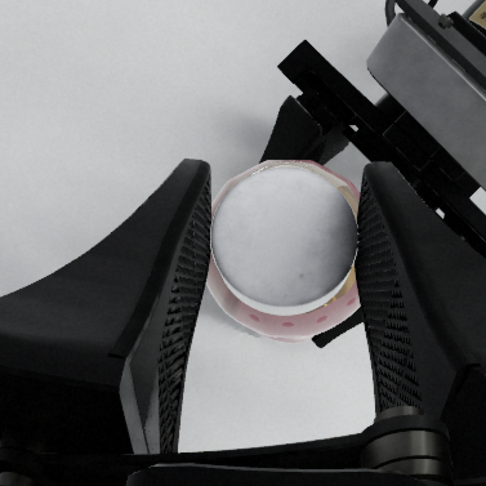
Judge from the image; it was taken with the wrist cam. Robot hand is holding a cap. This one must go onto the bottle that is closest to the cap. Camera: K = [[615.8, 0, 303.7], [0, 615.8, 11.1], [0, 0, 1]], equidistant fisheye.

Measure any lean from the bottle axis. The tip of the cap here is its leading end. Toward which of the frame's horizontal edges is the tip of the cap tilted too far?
Toward the bottom edge
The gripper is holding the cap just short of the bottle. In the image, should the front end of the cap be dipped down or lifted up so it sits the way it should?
up
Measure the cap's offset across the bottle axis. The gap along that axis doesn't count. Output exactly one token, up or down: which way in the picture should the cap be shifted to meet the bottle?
up
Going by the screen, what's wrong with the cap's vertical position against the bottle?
It's low
